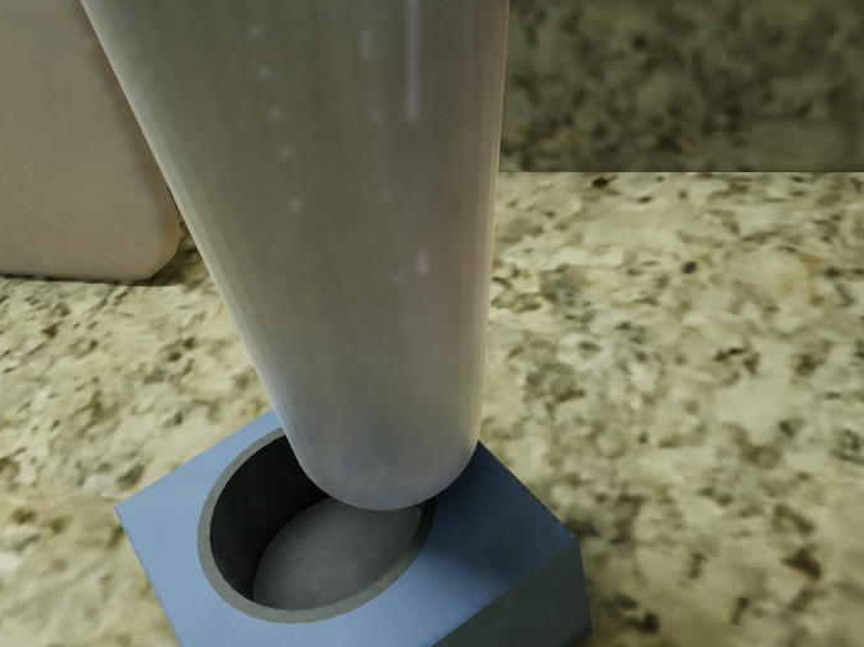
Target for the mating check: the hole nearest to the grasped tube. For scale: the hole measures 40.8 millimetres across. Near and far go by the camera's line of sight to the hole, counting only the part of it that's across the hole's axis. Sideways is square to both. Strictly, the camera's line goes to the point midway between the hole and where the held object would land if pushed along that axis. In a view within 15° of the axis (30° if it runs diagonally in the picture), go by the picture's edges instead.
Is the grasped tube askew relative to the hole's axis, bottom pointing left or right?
Left

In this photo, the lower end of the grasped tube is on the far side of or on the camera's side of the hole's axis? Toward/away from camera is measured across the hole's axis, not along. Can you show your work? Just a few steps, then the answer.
Bottom at (385, 420), hole at (314, 508)
Gap along the axis ≈ 9.6 mm
Pushed straight in, it lands at (397, 453)
Its miss has a component of 16.6 px away from the camera
Scale that way ≈ 4.16 px/mm
Offset = 16.6 / 4.16 = 4.0 mm
=> Far side

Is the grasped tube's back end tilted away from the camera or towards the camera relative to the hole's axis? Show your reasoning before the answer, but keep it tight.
Bottom at (385, 420)
50 mm back along its center line: (353, 270)
If it were straight, that would be at (301, 196)
The difference has a component of 71.2 px towards the camera
At about 4.31 px/mm, that's 71.2 / 4.31 = 16.5 mm
Its back end leans asin(16.5 / 50) = 19° that way, so its bottom points away from the camera
=> Towards

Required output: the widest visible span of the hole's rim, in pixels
223 px

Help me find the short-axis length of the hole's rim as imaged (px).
174 px

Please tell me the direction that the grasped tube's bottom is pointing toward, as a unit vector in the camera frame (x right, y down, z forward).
[0.07, 0.45, 0.89]

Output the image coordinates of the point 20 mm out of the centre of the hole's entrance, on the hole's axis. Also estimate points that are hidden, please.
(280, 441)
